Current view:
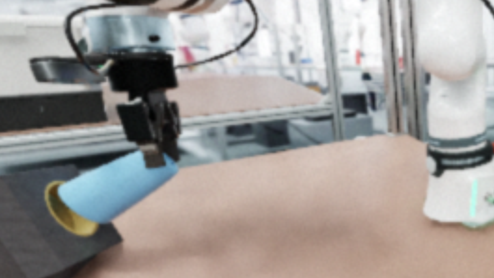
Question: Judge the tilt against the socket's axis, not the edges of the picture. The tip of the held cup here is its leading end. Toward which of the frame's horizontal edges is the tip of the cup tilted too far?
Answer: Toward the bottom edge

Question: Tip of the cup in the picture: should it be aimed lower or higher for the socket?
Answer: higher
